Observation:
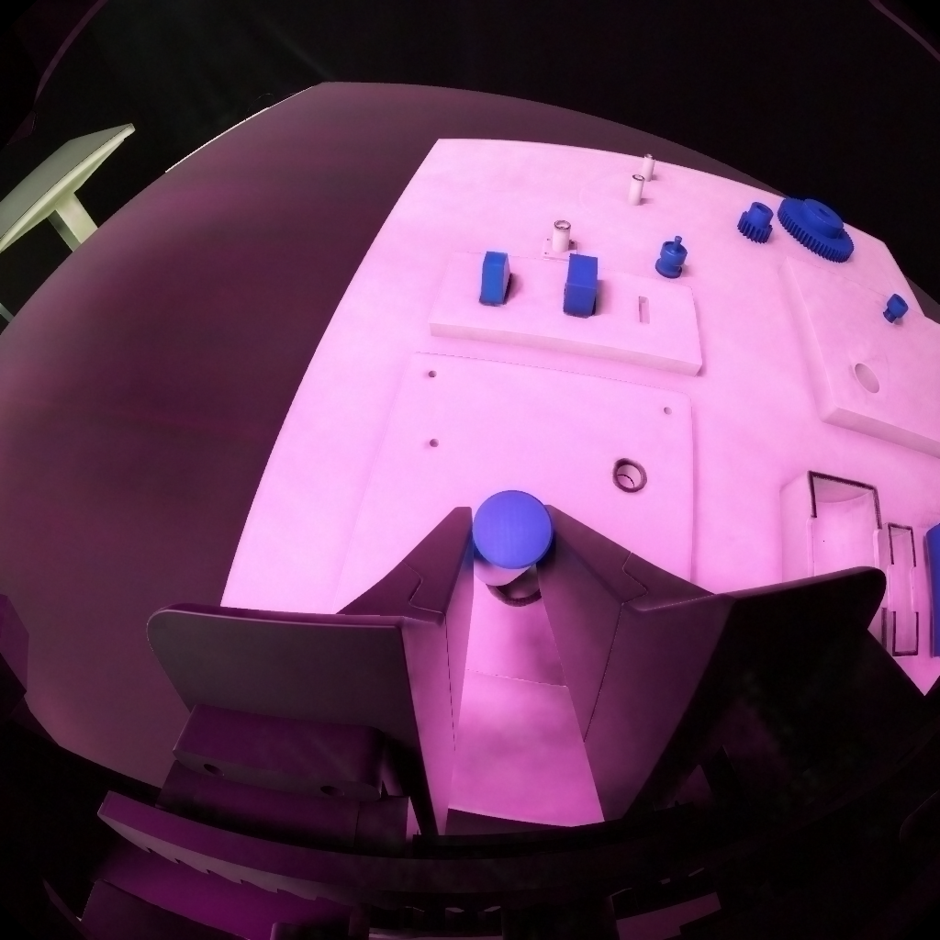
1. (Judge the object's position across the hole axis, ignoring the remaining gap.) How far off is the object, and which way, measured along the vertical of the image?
3.2 mm toward the top
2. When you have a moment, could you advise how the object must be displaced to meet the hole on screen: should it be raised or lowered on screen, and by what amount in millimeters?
Lowered, 3.2 mm
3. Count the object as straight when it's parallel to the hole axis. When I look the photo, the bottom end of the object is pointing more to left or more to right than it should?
left
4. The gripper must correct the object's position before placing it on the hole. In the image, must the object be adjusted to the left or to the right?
To the right
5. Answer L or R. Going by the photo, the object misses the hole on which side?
L
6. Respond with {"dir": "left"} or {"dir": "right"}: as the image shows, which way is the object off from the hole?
{"dir": "left"}
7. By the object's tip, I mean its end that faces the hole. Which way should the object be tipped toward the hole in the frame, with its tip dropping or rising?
dropping
